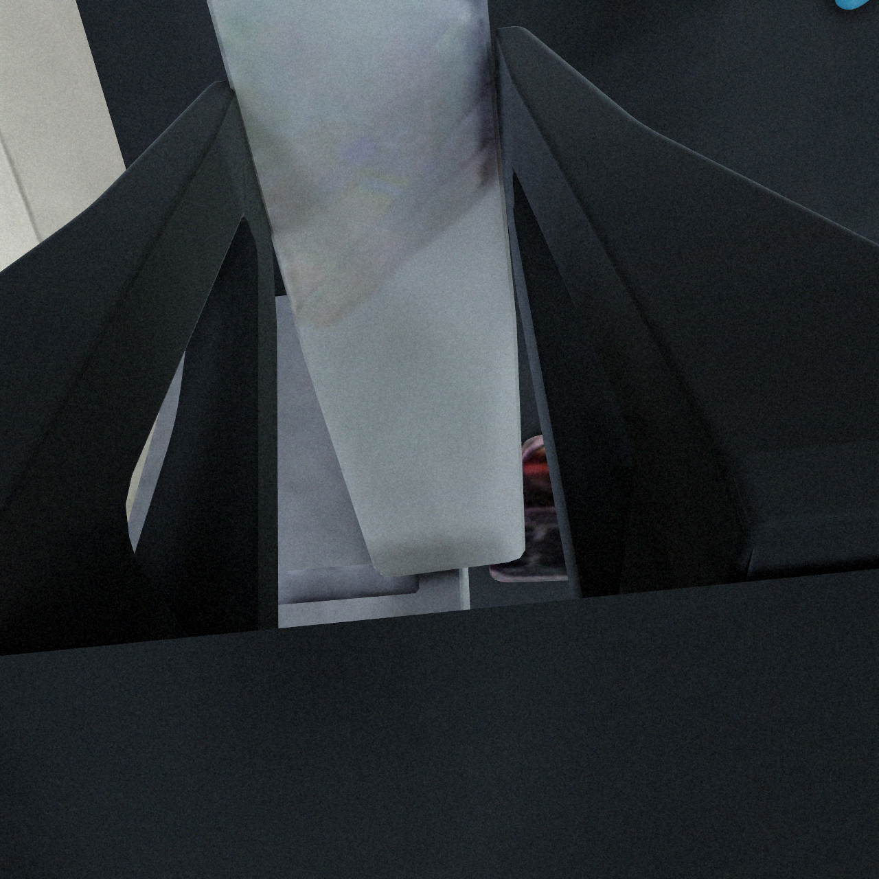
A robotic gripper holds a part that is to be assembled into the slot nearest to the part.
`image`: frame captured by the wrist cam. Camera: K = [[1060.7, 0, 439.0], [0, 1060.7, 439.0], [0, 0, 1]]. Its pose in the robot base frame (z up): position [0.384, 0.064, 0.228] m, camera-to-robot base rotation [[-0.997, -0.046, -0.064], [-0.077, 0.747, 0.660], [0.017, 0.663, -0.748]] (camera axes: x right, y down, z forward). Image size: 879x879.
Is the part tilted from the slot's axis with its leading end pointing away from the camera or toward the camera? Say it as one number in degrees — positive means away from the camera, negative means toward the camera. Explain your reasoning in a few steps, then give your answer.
Leading end at (447, 562)
50 mm back along its center line: (413, 350)
If it were straight, that would be at (407, 313)
The difference has a component of 34.3 px toward the camera
At about 4.48 px/mm, that's 34.3 / 4.48 = 7.7 mm
Its back end leans asin(7.7 / 50) = 9° that way, so its leading end points away from the camera
So: 9
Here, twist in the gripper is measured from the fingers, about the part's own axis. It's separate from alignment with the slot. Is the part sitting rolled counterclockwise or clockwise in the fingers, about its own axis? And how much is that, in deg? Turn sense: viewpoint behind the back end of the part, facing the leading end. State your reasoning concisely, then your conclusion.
Across its leading end, its midline runs from (380, 569) to (515, 556)
Square in the fingers, that would run from (380, 569) to (515, 555)
So it's rolled about 0°
So: 0°
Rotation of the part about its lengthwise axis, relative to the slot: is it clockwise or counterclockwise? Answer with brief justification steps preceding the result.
Across its leading end, its midline runs from (380, 569) to (515, 556)
Matched to the slot, that would run from (380, 568) to (515, 557)
So it's rolled about 2° counterclockwise
So: counterclockwise
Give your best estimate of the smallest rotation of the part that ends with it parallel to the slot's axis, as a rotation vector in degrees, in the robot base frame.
[9, 2, 1]
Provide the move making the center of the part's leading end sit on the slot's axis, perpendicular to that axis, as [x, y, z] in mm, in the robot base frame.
[18.7, 3.6, 1.1]
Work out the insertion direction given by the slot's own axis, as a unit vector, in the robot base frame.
[-0.19, 0.98, 0.00]
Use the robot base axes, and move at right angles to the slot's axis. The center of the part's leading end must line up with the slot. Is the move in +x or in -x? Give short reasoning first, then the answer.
Move right ≈ -19.0 mm, along [-0.97, -0.18, -0.17]
Move away from the camera ≈ 2.3 mm, along [0.17, 0.03, -0.98]
x: -19.0 × -0.97 + 2.3 × 0.17 = 18.8 mm
So: +x
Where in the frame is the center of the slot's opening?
(334, 583)
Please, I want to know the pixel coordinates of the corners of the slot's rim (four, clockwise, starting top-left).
(252, 574), (419, 559), (419, 592), (247, 607)
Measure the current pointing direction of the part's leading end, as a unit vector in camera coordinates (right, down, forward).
[0.09, 0.63, 0.77]
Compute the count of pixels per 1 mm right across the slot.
6.1
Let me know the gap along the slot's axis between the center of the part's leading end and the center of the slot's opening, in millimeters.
1.4 mm
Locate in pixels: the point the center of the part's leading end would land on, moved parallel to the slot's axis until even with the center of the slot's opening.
(448, 568)
